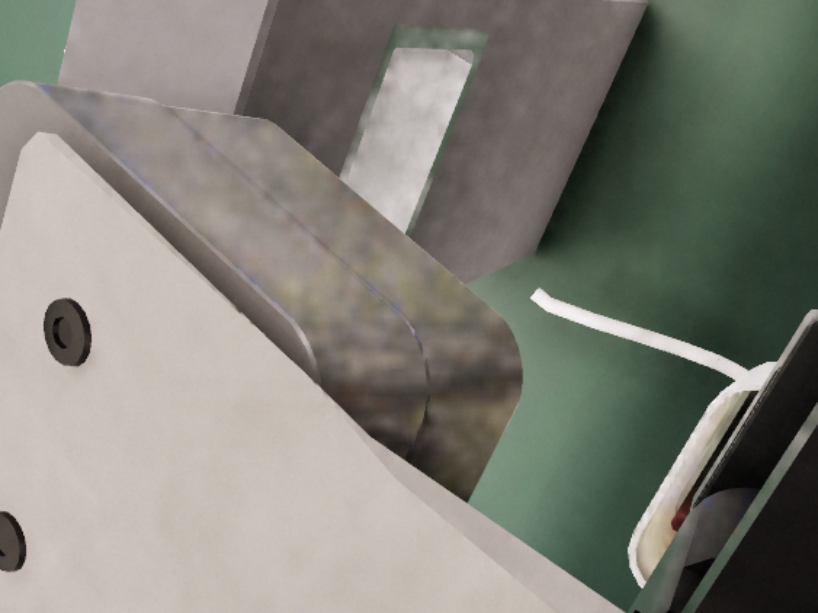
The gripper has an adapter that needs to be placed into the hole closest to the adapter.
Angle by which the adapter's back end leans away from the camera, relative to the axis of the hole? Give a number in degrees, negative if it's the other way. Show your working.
If it were straight, the adapter would be seen about 86° from end-on
It's seen about 86° from end-on
Its back end leans 86 - 86 = 0°
So: 0
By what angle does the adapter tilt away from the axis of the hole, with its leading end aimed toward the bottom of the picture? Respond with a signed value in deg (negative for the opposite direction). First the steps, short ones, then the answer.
Leading end at [688, 450]
10 mm back along its center line: [747, 487]
If it were straight, that would be at [748, 487]
The difference has a component of 0.6 px toward the bottom of the picture
At about 7.0 px/mm, that's 0.6 / 7.0 = 0.1 mm
Its back end leans asin(0.1 / 10) = 1° that way, so its leading end points toward the top of the picture
So: -1
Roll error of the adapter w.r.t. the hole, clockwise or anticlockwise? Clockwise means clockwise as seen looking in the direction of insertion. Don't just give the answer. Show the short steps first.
Across its leading end, its midline runs from [641, 529] to [739, 366]
Matched to the hole, that would run from [644, 526] to [736, 368]
So it's rolled about 7° clockwise
So: Clockwise
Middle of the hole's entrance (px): [396, 162]
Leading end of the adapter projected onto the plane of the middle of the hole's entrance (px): [349, 240]
